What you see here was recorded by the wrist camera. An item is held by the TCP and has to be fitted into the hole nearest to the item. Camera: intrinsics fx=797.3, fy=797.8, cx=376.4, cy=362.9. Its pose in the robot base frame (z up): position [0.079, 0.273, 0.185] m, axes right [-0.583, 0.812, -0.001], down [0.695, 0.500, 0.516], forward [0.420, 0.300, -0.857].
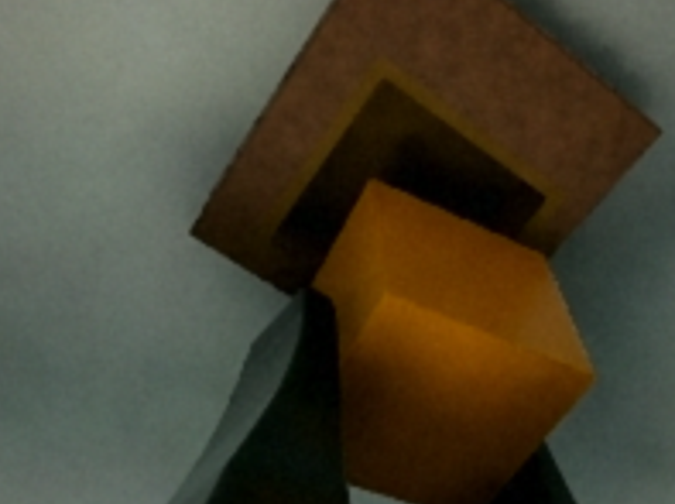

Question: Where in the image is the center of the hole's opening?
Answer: (405, 220)
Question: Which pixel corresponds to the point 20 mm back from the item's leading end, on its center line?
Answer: (422, 352)
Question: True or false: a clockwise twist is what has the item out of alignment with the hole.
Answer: False
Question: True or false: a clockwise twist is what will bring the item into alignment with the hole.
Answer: True
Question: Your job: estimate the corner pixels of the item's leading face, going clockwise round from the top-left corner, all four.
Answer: (371, 174), (545, 254), (444, 390), (284, 331)
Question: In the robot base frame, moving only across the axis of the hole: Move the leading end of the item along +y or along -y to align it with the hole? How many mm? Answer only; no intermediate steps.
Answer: 10 mm -y
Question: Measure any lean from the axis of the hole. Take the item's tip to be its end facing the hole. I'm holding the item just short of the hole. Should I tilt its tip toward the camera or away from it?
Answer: Away from the camera.
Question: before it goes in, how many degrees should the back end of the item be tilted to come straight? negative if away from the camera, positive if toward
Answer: +8°
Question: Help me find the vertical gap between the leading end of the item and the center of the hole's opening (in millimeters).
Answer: 4
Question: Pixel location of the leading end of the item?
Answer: (411, 293)
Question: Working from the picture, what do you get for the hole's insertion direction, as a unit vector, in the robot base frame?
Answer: [0.00, 0.00, -1.00]
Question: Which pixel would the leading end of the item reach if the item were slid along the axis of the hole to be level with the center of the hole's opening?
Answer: (411, 285)
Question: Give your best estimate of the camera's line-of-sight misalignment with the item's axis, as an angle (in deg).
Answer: 34
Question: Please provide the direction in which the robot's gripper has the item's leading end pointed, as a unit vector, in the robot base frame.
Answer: [-0.07, -0.13, -0.99]
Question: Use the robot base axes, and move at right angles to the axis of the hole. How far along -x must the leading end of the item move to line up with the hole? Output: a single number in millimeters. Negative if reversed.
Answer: +11
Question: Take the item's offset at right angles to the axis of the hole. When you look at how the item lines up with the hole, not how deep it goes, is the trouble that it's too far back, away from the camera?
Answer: Yes
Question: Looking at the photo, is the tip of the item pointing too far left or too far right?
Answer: It's pointing too far left.
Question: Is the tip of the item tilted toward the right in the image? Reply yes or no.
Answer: no
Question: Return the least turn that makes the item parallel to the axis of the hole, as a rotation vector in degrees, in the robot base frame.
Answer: [7, -4, 0]
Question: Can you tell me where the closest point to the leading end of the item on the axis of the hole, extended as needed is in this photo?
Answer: (406, 228)
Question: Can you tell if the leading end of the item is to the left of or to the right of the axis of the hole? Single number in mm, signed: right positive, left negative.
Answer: 0
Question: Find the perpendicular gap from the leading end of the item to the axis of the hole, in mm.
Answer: 15
